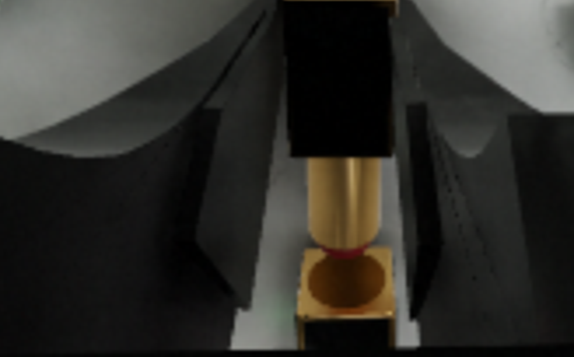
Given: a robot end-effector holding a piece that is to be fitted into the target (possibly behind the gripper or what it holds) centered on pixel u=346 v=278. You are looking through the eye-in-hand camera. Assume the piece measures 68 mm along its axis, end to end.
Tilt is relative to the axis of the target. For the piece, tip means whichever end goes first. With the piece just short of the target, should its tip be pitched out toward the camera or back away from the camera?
Out toward the camera
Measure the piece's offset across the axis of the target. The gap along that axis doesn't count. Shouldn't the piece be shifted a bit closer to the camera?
Yes
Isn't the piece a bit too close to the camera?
No
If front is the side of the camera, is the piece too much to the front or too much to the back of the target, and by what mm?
Too much to the back, 3.1 mm.
